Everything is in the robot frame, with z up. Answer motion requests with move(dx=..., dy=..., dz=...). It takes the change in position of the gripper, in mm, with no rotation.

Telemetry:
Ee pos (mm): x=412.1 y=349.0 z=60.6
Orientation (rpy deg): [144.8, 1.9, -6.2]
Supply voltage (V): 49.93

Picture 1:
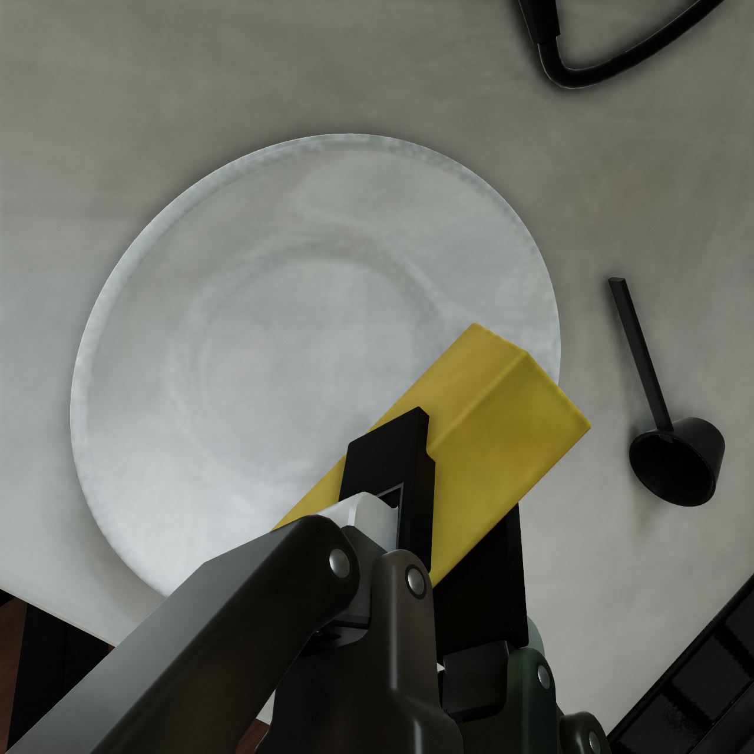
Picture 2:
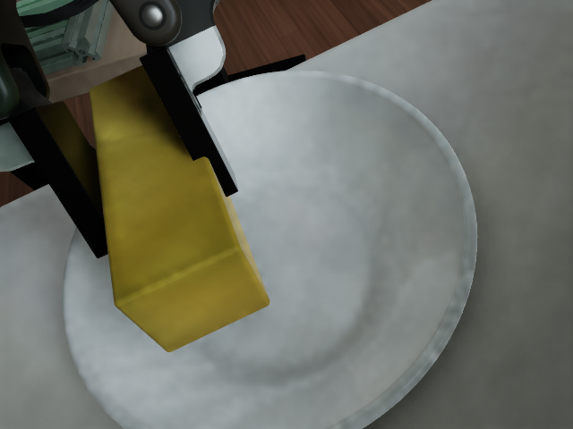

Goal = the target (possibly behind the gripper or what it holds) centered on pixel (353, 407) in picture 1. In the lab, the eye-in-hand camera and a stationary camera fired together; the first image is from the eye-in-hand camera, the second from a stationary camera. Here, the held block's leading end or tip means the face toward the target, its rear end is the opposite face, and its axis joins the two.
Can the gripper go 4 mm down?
move(dx=0.0, dy=0.0, dz=-4.0)
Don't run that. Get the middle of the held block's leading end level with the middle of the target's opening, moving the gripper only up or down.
move(dx=0.0, dy=0.0, dz=-12.5)
